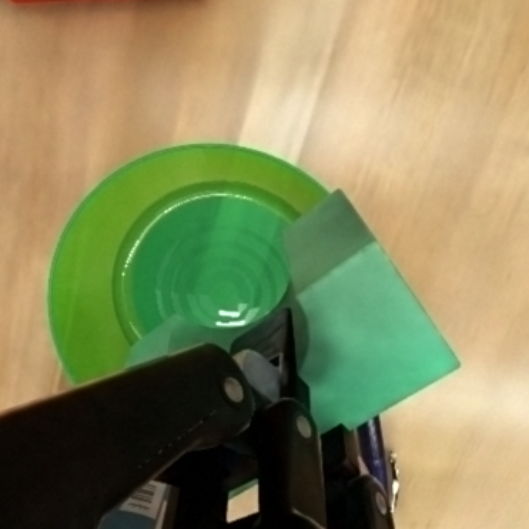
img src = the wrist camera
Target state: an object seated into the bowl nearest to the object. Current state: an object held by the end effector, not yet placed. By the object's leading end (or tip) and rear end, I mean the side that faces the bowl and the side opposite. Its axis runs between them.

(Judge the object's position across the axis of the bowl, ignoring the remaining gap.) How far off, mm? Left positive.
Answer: -18 mm
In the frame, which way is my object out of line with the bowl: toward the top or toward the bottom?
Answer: top
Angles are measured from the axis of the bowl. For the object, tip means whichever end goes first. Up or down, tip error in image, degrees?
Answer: Up 15.5°
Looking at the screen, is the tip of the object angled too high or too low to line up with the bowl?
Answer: Too high
